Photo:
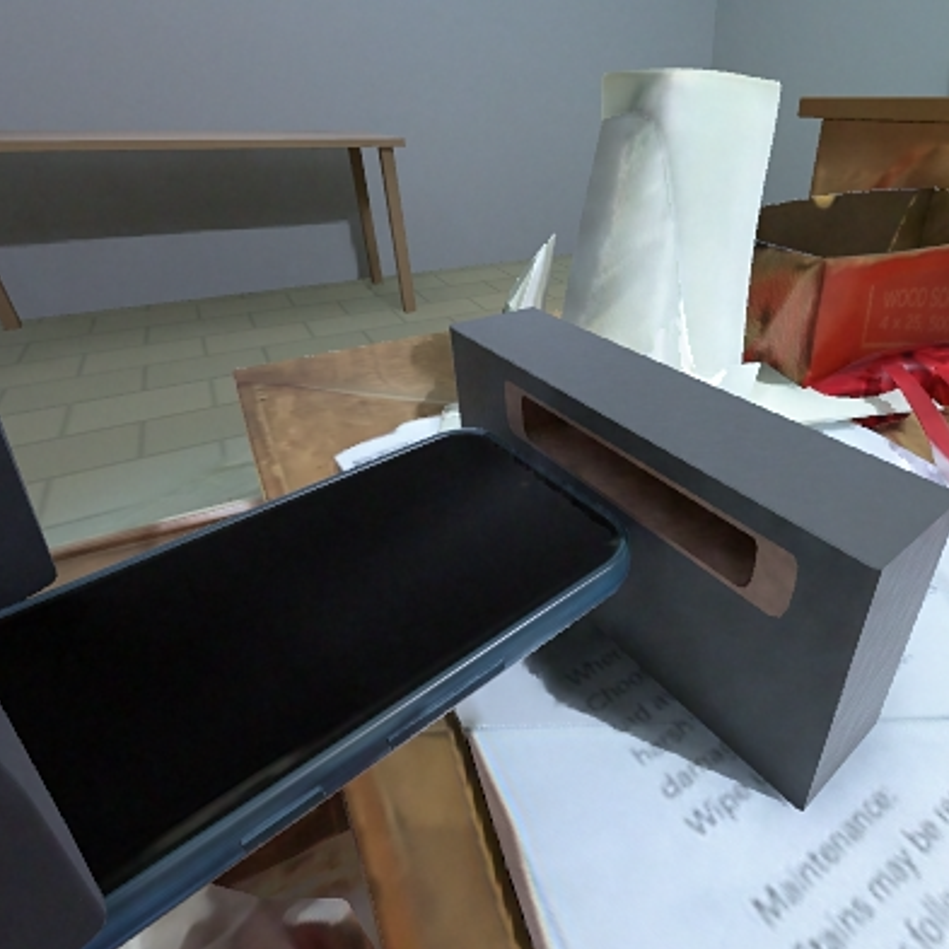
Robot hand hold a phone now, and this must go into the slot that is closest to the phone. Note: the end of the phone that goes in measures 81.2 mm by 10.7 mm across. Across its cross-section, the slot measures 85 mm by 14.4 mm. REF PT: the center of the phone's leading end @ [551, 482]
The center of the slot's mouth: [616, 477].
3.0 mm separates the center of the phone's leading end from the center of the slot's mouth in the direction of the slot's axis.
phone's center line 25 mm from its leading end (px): [474, 522]
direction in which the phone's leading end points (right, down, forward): [0.73, -0.36, 0.58]
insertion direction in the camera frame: [0.75, -0.30, 0.58]
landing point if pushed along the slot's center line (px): [559, 478]
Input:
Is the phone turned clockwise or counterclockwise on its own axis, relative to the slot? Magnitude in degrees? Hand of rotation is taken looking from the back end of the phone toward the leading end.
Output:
0.3° counterclockwise
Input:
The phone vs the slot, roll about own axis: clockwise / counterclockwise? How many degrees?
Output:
0.3° counterclockwise
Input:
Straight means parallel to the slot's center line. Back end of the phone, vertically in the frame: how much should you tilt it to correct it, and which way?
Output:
3.7°, up
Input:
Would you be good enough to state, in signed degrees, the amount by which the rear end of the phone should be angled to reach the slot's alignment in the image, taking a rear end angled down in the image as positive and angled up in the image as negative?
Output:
-3.7°
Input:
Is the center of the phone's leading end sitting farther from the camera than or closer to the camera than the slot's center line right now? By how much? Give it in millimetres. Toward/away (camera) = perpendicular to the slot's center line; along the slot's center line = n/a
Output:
26.8 mm farther
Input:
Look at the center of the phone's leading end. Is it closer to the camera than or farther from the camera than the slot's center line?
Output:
farther
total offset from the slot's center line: 27.4 mm
